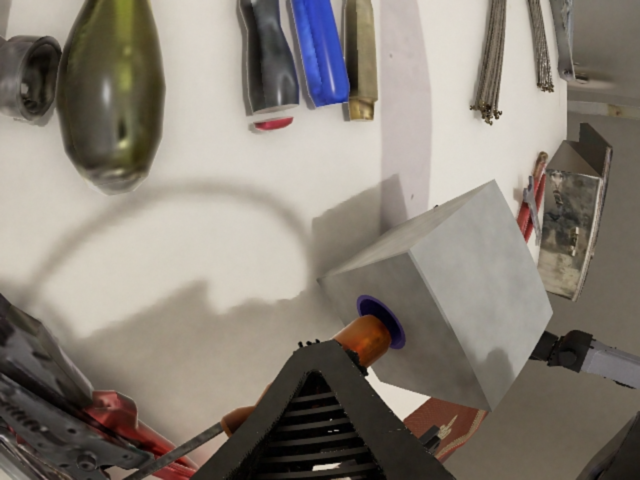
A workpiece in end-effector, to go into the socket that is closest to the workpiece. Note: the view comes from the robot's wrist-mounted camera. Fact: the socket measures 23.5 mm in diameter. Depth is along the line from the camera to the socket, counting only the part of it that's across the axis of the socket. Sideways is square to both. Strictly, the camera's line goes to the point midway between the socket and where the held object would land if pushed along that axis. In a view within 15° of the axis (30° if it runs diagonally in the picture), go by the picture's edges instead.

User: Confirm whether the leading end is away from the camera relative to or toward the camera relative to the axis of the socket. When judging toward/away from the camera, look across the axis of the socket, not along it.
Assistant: toward
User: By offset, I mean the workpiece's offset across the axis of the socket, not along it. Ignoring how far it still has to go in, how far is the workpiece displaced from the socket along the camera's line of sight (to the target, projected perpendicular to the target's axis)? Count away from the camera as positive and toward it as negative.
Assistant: -2 mm
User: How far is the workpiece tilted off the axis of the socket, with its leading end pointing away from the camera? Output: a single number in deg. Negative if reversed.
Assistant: -2
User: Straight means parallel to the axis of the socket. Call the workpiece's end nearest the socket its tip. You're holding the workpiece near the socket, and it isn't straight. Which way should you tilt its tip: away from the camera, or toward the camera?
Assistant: away
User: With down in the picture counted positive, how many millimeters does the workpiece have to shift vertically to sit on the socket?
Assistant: -2 mm
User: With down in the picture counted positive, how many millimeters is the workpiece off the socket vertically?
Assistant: 2 mm
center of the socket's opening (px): [379, 322]
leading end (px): [378, 329]
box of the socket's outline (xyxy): [359, 298, 401, 345]
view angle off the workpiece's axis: 68°
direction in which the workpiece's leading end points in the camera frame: [0.78, -0.48, 0.40]
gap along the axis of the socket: 3 mm
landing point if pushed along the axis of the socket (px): [384, 324]
